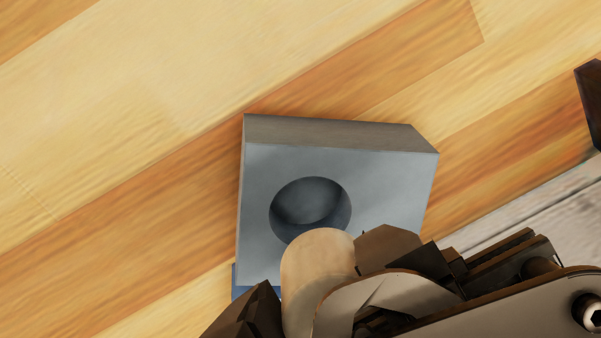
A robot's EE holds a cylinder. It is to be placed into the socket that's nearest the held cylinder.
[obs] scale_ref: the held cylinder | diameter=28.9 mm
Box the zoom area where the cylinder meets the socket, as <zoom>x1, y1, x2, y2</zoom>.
<zoom>210, 138, 410, 338</zoom>
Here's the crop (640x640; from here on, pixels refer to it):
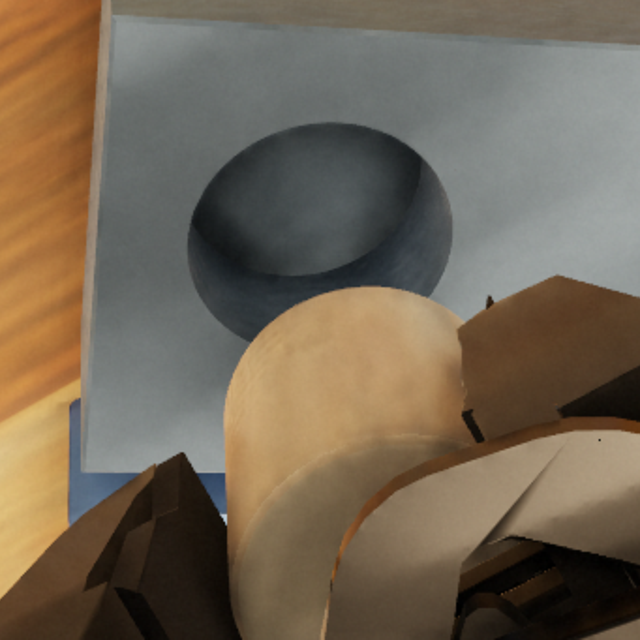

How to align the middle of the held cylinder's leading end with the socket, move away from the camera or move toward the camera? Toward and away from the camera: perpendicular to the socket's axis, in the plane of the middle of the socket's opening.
toward

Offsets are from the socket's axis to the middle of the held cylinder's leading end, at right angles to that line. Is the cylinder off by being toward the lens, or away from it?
Away from the lens, 4 mm.

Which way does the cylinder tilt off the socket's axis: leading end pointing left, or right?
right

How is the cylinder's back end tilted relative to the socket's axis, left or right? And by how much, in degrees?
left, 1.8°

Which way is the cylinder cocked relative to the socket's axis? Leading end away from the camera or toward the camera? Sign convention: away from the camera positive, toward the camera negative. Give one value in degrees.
8.9

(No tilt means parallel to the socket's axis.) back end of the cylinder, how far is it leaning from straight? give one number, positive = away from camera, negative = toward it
-8.9°
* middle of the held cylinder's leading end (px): [363, 409]
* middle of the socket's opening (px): [321, 243]
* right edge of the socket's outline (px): [450, 206]
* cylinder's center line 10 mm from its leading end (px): [374, 460]
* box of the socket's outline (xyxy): [187, 122, 451, 355]
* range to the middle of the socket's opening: 17.7 cm
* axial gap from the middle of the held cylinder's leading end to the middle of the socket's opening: 27 mm
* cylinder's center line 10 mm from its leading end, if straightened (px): [380, 472]
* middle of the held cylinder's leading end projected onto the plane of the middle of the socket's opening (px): [325, 273]
